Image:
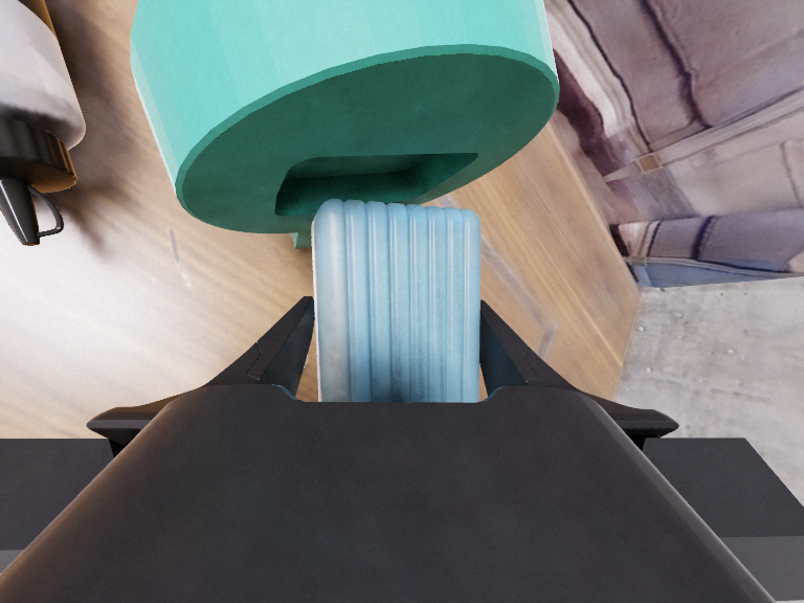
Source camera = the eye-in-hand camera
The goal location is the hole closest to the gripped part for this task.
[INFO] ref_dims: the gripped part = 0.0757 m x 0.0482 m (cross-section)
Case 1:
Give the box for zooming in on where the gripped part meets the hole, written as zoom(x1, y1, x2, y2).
zoom(120, 50, 480, 410)
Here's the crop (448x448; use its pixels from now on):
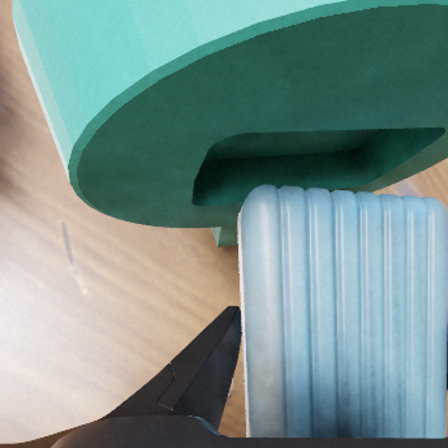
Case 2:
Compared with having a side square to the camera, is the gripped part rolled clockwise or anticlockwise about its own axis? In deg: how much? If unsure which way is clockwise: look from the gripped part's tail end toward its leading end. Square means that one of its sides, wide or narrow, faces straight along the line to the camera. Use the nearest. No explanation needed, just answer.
Clockwise, 18°
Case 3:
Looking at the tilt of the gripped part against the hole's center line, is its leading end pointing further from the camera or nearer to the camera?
Further
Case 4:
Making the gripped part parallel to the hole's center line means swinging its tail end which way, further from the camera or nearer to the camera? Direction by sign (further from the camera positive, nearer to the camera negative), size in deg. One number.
2
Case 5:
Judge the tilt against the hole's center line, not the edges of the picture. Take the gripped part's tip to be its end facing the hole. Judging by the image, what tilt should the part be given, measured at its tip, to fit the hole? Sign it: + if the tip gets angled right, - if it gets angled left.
-15°
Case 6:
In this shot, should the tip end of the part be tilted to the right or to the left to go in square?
It should be tilted to the left.
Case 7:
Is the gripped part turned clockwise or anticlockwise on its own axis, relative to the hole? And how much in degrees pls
Anticlockwise, 12°
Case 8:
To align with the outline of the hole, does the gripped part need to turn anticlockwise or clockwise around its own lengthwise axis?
Clockwise
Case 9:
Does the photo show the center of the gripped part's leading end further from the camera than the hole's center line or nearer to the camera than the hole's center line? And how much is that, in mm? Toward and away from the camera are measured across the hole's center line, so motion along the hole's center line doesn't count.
Further, 15 mm
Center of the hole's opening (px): (318, 169)
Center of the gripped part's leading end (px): (339, 200)
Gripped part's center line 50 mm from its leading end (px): (341, 327)
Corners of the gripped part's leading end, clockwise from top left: (257, 178), (437, 193), (391, 213), (251, 205)
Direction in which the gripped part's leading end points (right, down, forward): [-0.01, -1.00, -0.09]
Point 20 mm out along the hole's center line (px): (335, 226)
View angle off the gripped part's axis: 77°
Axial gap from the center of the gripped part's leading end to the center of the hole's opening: 9 mm
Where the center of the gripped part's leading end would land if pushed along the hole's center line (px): (332, 177)
